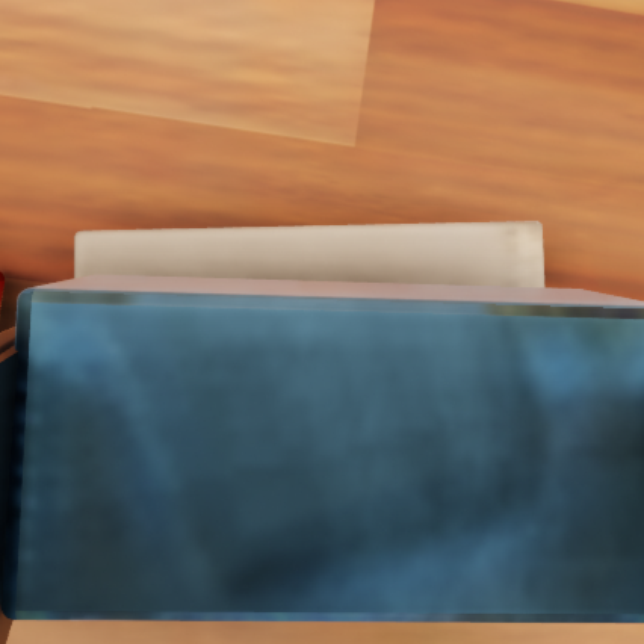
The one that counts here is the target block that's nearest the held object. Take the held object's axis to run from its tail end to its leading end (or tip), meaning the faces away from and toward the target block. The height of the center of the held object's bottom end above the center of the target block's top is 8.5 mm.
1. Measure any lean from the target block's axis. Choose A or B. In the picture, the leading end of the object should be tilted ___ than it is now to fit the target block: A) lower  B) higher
A

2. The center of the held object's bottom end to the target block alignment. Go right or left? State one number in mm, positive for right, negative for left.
-1.6

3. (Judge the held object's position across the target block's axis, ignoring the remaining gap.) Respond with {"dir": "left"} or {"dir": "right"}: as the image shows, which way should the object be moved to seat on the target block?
{"dir": "left"}

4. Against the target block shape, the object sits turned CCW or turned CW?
CW

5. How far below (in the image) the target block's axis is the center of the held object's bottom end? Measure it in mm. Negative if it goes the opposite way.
+6.7

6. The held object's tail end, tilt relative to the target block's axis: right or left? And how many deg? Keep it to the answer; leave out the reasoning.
3 degrees left

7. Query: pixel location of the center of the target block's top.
(318,339)

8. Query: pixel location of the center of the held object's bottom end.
(337,401)

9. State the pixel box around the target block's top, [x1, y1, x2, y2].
[70, 218, 555, 471]

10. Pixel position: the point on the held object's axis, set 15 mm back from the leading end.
(343,427)

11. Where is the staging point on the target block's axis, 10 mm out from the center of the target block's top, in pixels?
(325,346)

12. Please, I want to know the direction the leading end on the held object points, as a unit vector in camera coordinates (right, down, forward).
[-0.07, 0.05, 1.00]

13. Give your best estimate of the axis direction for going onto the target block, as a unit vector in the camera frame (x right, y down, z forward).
[-0.12, 0.08, 0.99]

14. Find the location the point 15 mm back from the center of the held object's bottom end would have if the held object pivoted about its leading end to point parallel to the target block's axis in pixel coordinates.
(351,422)

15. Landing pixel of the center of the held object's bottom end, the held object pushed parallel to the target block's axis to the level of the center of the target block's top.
(330,392)

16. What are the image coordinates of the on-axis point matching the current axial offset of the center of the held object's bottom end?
(324,345)
